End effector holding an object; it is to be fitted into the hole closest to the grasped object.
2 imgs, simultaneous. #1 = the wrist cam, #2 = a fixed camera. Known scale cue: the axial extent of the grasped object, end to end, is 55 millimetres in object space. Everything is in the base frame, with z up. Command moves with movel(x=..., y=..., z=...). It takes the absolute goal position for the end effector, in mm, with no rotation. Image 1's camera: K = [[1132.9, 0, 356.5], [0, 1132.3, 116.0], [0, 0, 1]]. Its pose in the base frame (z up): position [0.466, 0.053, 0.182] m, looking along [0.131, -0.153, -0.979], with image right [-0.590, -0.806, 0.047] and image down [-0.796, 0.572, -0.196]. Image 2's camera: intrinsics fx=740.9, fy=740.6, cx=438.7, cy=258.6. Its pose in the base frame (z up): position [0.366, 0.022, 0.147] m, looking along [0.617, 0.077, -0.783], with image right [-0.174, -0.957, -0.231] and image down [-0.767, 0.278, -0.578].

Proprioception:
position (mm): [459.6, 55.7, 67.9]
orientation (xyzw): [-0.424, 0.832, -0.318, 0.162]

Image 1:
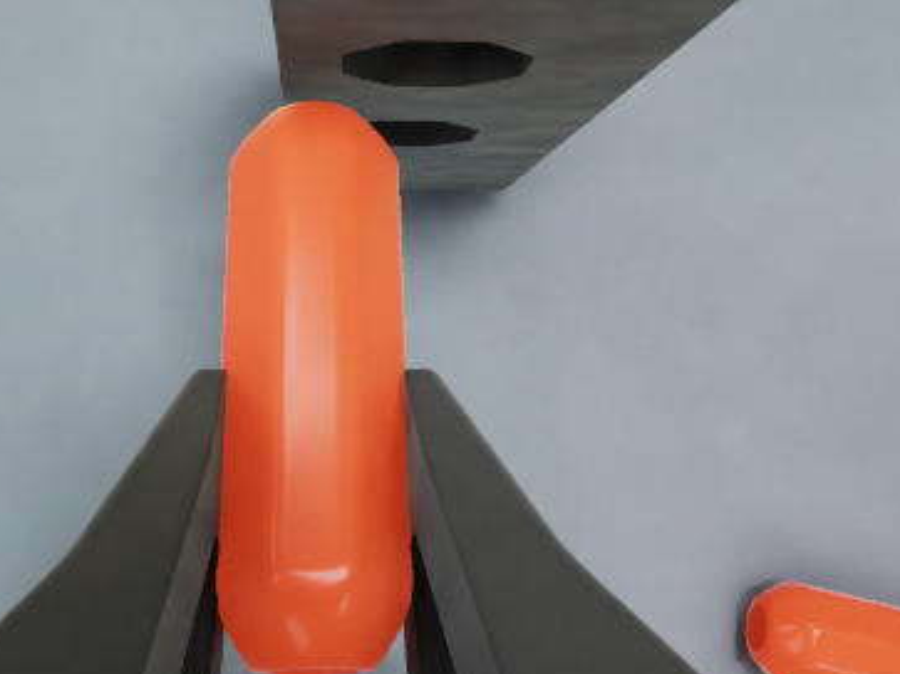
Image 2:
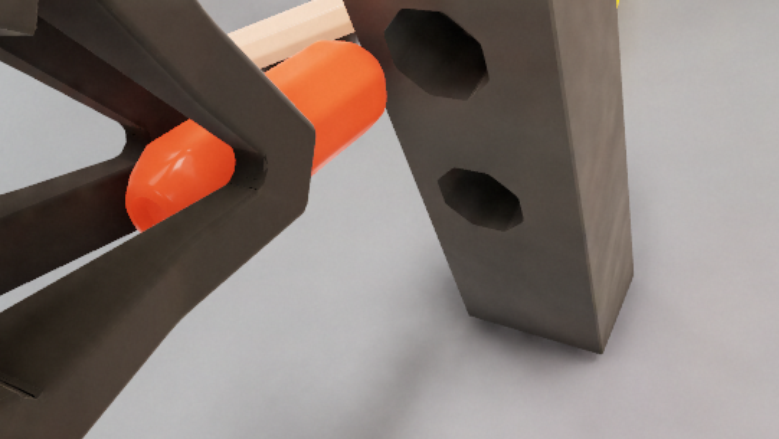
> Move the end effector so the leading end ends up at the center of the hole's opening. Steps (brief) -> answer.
Now at [459.6, 55.7, 67.9]
Move by [-2.5, -14.9, 0.6]
x: 459.6 - 2.5 = 457.1
y: 55.7 - 14.9 = 40.8
z: 67.9 + 0.6 = 68.5
Answer: movel(x=457.1, y=40.8, z=68.5)

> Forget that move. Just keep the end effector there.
movel(x=459.6, y=55.7, z=67.9)
